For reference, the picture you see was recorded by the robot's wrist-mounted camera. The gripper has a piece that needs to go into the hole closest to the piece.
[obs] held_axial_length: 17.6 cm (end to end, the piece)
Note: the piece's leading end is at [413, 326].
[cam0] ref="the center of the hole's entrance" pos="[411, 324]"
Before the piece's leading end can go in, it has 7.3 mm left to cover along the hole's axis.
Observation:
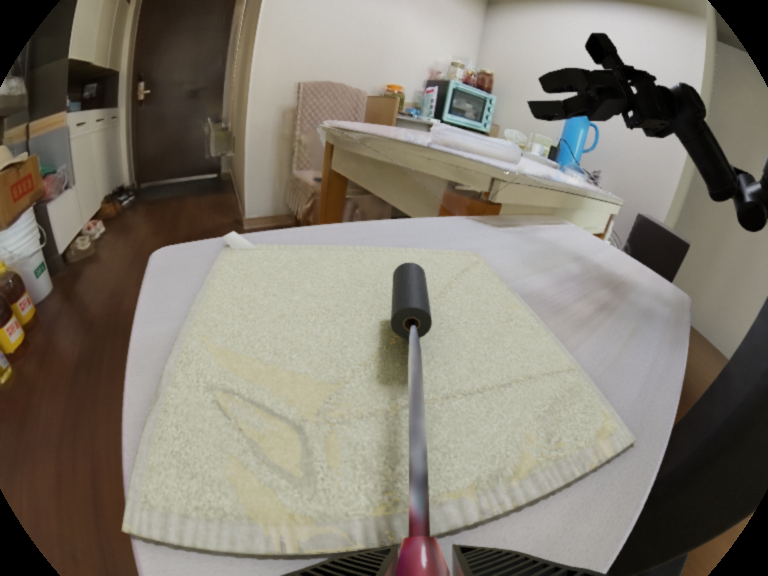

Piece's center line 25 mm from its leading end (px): [414, 363]
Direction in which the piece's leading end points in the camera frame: [0.06, -0.53, 0.85]
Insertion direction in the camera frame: [0.05, -0.52, 0.85]
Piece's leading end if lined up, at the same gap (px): [411, 333]
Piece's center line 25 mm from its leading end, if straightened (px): [415, 363]
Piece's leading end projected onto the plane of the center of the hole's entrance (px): [412, 317]
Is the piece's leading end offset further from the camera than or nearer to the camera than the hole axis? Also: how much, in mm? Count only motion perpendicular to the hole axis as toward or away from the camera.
4 mm nearer
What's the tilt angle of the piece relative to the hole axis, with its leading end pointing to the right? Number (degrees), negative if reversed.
1
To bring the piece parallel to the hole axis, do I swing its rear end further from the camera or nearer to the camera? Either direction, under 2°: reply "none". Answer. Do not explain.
none
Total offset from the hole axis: 4 mm
